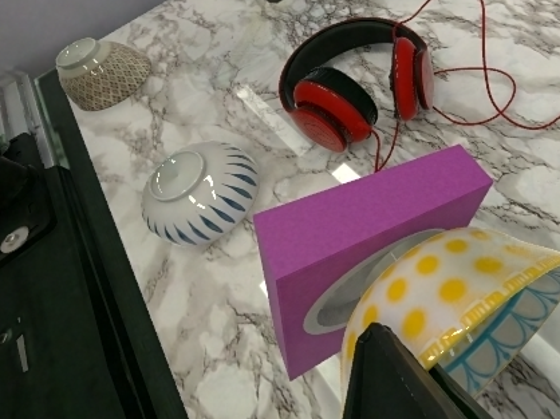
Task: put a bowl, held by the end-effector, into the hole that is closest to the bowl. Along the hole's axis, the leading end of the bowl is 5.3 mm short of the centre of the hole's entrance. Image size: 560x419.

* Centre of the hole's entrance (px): x=383, y=282
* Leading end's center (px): x=406, y=268
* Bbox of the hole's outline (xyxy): [316, 237, 440, 326]
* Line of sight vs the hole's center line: 74°
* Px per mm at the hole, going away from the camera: 0.5
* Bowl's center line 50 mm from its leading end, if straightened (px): x=465, y=367
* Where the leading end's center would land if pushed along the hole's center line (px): x=400, y=260
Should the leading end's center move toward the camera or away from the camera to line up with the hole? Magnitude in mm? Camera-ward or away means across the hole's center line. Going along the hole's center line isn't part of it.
Can't tell exactly from this view: probably between 13 mm away and 24 mm away. A closer look or another angle would help.
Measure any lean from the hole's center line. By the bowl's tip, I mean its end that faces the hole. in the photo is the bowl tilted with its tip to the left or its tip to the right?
left
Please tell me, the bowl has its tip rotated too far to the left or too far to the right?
Too far to the left.
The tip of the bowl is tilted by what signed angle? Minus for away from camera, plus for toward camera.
-9°
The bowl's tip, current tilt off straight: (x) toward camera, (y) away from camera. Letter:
y
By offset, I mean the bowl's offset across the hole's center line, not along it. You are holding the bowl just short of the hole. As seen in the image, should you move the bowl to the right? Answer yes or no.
No
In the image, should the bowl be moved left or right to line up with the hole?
Left
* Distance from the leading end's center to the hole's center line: 21 mm
